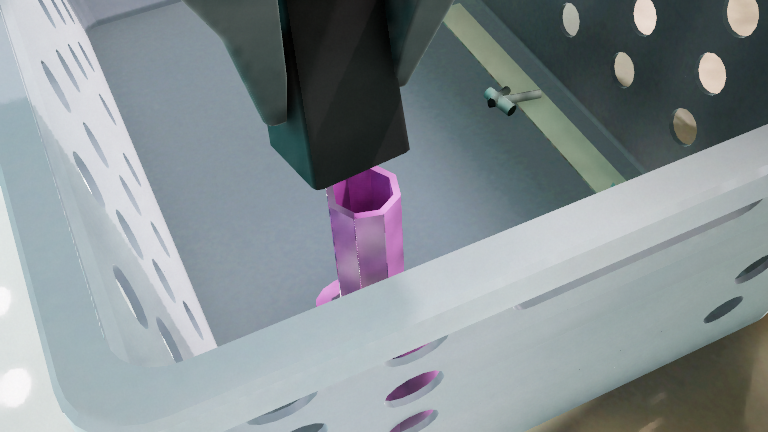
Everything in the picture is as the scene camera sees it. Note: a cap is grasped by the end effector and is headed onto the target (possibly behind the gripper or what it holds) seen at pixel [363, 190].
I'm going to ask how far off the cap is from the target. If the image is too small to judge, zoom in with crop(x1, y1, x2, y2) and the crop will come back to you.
crop(40, 0, 460, 420)
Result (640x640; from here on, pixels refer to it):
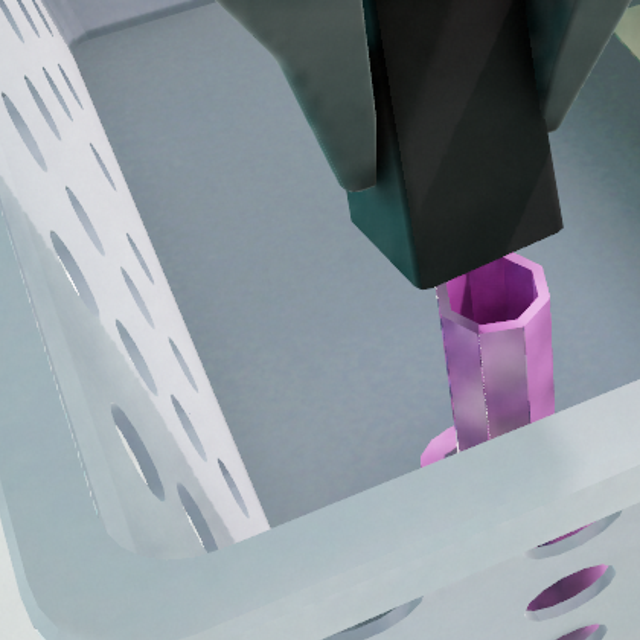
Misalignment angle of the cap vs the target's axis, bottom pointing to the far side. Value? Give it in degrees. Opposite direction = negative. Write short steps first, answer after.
If it were straight, the cap would be seen about 47° from end-on
It's seen about 56° from end-on
Its back end leans 56 - 47 = 9° to the far side, so its bottom points to the near side
Final answer: -9
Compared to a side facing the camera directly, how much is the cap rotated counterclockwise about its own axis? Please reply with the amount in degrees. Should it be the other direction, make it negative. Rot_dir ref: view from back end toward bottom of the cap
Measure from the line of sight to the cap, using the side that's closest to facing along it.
24
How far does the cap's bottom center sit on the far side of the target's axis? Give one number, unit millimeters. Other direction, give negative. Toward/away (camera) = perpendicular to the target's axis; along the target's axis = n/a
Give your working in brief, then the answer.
Bottom at (454, 221), target at (492, 290)
Gap along the axis ≈ 15.5 mm
Pushed straight on, it lands at (464, 309)
Its miss has a component of 16.8 px to the near side
Scale that way ≈ 5.7 px/mm
Offset = 16.8 / 5.7 = 2.9 mm
Final answer: -2.9
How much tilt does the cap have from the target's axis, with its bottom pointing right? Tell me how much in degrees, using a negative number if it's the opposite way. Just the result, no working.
3
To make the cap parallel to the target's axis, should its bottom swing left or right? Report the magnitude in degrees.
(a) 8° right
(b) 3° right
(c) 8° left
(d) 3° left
d
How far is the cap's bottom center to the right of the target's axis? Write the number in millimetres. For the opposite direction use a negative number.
-3.7
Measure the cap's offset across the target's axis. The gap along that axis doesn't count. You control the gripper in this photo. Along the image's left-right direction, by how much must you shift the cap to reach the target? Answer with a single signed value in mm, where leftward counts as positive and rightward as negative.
-3.7 mm
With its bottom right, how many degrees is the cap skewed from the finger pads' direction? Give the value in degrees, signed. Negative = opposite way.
-1
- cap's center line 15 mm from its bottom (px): (436, 111)
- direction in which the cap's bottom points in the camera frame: [0.10, 0.77, 0.63]
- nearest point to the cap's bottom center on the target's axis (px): (484, 201)
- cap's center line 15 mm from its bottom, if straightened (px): (443, 123)
